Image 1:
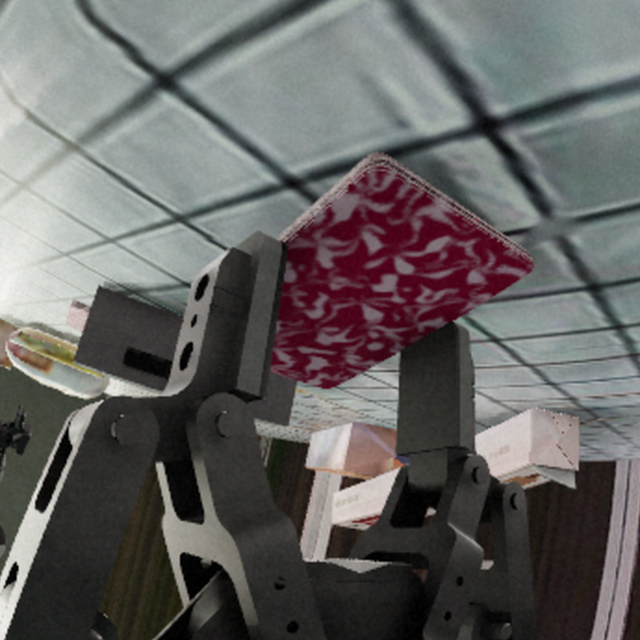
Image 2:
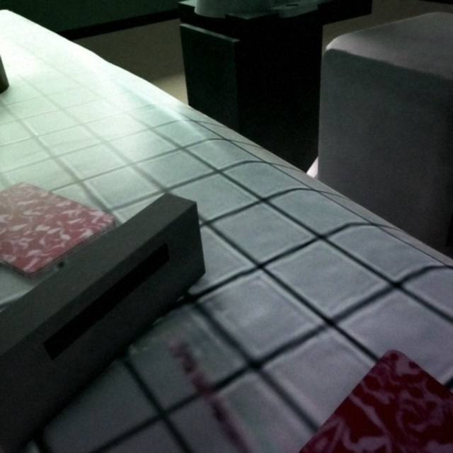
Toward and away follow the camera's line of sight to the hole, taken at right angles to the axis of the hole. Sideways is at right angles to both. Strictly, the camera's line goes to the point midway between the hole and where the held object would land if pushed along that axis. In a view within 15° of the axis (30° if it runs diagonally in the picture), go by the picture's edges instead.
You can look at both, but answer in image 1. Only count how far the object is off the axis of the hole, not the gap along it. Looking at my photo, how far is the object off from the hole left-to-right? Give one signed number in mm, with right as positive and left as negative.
+3.4 mm
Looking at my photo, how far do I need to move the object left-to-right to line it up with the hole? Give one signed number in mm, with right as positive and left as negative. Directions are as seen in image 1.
-3.4 mm
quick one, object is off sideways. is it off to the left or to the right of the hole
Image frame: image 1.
to the right
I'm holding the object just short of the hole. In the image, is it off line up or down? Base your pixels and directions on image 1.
down
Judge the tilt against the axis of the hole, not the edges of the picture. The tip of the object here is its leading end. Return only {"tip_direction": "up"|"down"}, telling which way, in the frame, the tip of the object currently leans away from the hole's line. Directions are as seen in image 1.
{"tip_direction": "down"}
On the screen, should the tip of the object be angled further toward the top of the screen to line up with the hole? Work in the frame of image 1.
Yes
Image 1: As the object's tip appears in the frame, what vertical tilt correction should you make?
Tip tilted up
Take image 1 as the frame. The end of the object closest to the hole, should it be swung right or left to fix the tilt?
It should be swung right.
